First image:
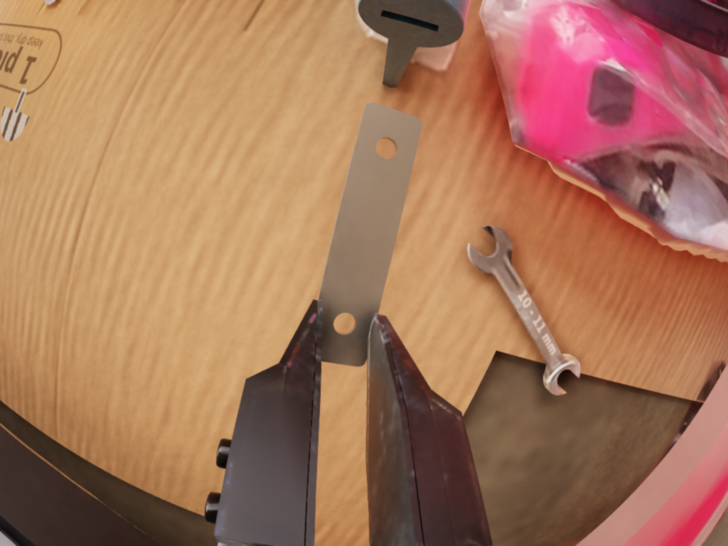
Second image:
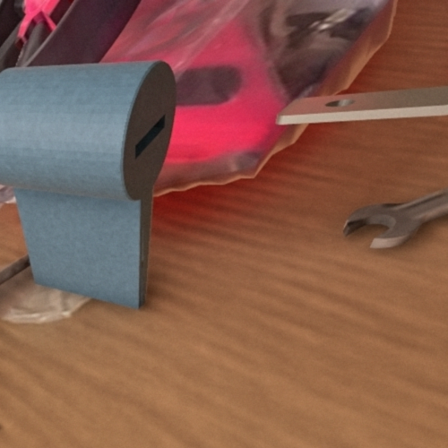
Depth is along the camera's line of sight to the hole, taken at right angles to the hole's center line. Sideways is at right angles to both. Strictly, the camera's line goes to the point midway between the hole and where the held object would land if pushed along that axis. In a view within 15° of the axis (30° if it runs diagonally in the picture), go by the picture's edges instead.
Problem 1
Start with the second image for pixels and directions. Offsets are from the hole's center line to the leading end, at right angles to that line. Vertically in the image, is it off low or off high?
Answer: High
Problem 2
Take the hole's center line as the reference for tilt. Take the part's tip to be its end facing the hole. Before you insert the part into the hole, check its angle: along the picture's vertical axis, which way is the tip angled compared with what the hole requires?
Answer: Down
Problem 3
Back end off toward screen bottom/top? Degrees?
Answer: Toward screen top, 4°
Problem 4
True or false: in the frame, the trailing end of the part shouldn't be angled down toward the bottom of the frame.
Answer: False
